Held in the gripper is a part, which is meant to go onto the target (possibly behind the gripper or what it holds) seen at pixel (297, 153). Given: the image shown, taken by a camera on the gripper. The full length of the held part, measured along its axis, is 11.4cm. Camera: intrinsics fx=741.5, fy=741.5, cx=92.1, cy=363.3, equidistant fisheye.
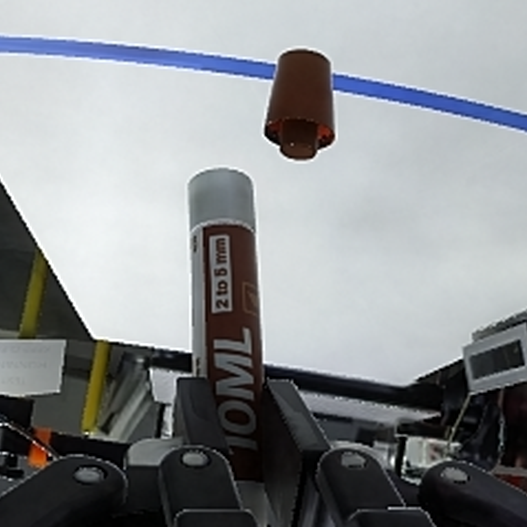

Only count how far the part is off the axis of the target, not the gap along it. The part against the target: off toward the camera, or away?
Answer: away
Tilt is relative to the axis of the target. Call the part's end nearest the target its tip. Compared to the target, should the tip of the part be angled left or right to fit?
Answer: Right.
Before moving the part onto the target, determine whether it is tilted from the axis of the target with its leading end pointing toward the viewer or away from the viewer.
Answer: away
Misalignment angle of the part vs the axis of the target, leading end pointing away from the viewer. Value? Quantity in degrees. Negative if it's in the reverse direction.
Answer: 9.6
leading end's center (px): (220,185)
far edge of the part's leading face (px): (220,202)
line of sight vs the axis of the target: 64.0°
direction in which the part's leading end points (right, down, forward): [0.03, -0.95, 0.32]
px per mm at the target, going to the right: 3.8
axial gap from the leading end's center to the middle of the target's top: 7 mm
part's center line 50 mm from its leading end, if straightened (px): (195,365)
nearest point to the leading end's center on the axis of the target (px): (295,177)
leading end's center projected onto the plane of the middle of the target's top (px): (223,163)
